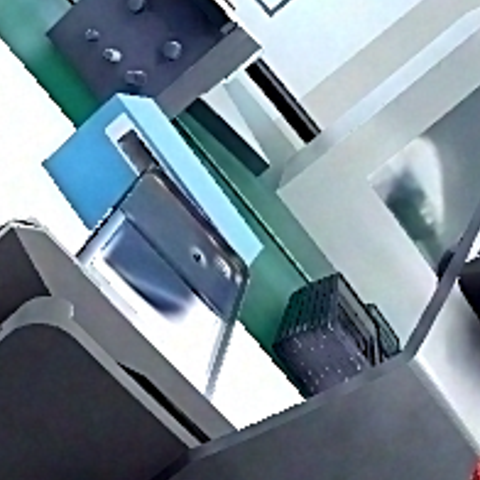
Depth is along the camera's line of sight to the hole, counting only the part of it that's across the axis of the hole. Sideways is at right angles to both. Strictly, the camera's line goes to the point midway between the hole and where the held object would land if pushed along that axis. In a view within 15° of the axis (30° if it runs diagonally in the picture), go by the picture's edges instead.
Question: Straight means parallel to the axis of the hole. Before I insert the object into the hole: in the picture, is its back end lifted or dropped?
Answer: Dropped
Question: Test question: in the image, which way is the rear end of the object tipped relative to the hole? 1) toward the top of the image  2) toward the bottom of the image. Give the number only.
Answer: 2
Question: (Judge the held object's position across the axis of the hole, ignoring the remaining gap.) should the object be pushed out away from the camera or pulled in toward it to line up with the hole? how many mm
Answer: pushed out away from the camera, 13.7 mm
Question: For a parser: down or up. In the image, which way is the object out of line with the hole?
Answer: down
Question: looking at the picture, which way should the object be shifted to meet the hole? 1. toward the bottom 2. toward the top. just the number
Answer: 2
